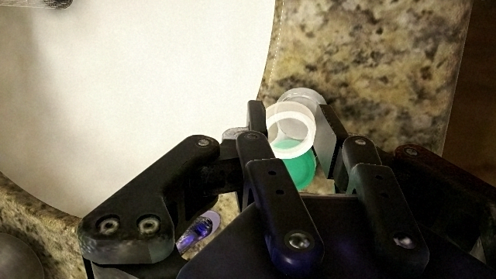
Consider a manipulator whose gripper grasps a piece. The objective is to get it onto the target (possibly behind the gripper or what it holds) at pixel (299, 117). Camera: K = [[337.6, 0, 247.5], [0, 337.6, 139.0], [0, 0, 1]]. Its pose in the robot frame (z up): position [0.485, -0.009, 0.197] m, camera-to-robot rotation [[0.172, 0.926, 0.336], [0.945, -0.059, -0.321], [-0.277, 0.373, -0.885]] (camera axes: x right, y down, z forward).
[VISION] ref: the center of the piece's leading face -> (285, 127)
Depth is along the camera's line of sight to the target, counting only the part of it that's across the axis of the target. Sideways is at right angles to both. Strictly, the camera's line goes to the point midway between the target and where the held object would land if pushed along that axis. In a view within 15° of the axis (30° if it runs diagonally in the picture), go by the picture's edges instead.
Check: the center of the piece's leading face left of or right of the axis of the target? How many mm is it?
Left, 4.5 mm
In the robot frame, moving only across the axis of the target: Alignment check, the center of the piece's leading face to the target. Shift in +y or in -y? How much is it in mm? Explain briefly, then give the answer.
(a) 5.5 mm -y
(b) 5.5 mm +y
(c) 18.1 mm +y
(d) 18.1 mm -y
Move right ≈ 4.5 mm, along [0.53, 0.85, 0.00]
Move away from the camera ≈ -3.1 mm, along [0.85, -0.53, 0.00]
y: 4.5 × 0.85 + -3.1 × -0.53 = 5.5 mm
Answer: b
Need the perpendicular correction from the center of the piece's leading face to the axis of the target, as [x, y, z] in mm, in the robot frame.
[-0.3, 5.4, 0.0]
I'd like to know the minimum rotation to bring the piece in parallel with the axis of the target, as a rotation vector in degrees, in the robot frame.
[15, -15, 0]
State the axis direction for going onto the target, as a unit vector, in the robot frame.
[0.00, 0.00, -1.00]
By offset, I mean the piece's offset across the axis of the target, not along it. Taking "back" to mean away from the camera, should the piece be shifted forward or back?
forward
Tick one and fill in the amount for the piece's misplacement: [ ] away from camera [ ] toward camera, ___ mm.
Away from camera, 3.1 mm
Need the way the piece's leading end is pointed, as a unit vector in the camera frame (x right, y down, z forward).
[-0.03, -0.57, 0.82]
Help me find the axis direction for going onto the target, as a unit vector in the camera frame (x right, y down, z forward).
[0.28, -0.37, 0.89]
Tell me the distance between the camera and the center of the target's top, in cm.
19.4 cm
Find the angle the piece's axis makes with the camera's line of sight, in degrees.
33°
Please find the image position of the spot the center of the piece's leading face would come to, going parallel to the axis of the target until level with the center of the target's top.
(289, 118)
